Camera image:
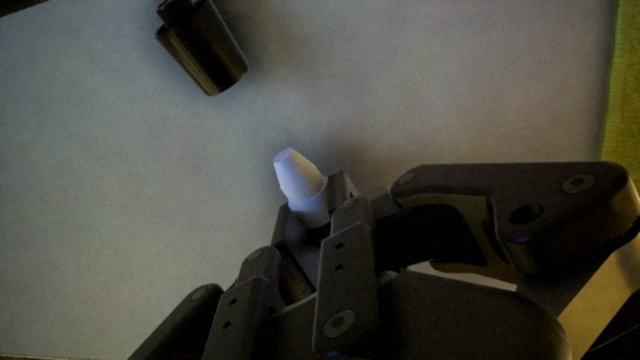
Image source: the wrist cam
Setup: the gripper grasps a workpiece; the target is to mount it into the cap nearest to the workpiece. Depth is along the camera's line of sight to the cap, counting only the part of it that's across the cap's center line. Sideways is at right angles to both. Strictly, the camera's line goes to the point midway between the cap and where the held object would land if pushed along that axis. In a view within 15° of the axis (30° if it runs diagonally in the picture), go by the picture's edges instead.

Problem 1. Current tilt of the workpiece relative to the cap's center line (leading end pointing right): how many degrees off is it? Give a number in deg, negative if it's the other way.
2
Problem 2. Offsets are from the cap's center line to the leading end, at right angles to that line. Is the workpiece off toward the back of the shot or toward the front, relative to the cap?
Toward the front
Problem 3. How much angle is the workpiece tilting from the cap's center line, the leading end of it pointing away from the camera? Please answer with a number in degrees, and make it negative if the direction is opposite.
6
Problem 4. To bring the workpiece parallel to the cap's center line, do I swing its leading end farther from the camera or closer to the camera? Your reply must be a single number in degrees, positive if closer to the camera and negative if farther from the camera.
6
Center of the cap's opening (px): (227, 79)
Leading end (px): (282, 155)
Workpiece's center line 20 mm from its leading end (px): (312, 198)
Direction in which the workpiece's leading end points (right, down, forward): [-0.50, -0.75, -0.43]
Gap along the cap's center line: 31.2 mm
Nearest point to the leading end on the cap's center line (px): (280, 151)
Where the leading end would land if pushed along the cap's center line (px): (229, 82)
